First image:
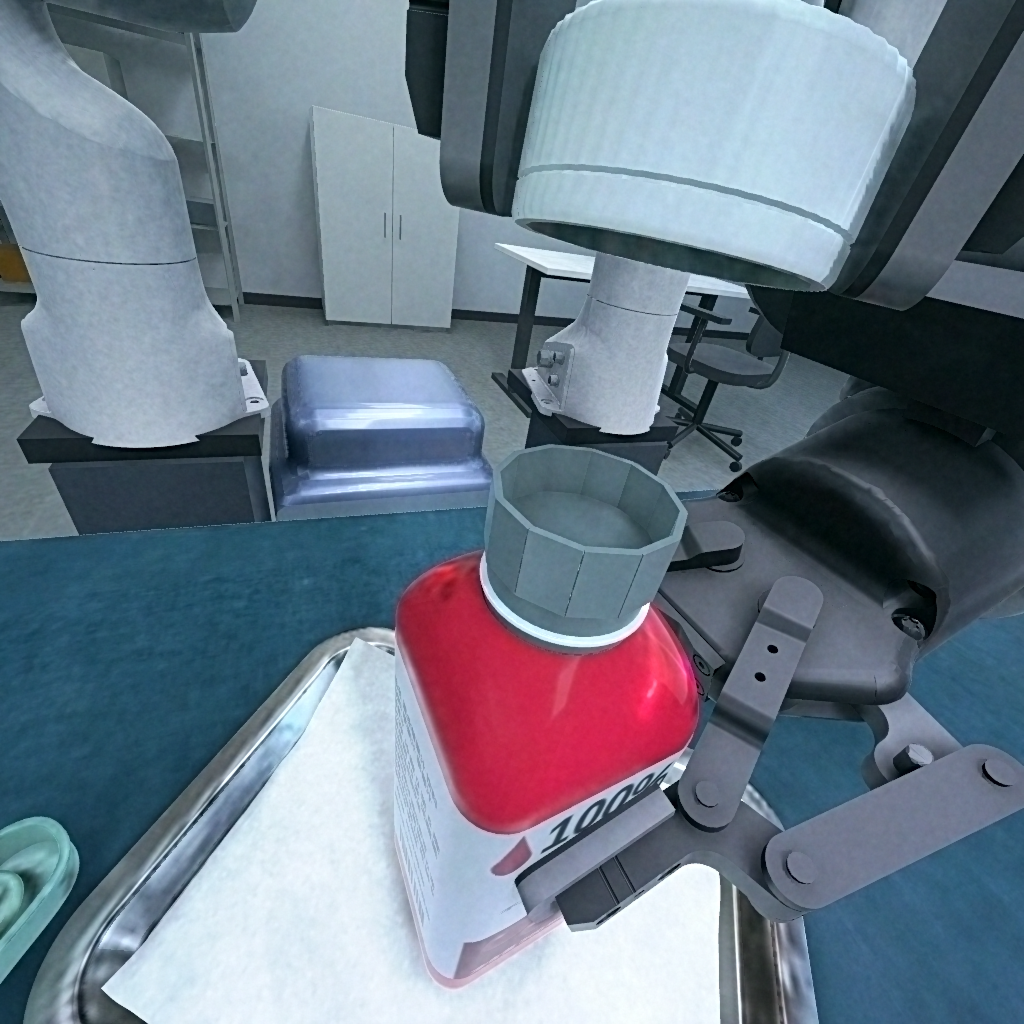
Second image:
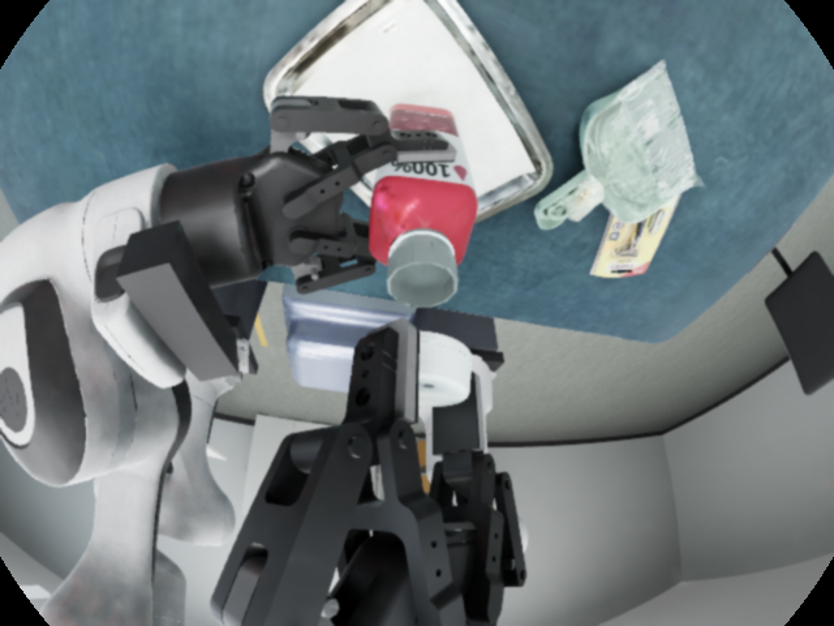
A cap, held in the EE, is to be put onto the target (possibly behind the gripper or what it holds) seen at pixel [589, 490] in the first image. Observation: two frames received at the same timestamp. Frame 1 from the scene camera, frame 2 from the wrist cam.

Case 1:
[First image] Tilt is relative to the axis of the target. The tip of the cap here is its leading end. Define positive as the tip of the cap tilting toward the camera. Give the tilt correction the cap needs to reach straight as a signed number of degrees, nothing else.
-8
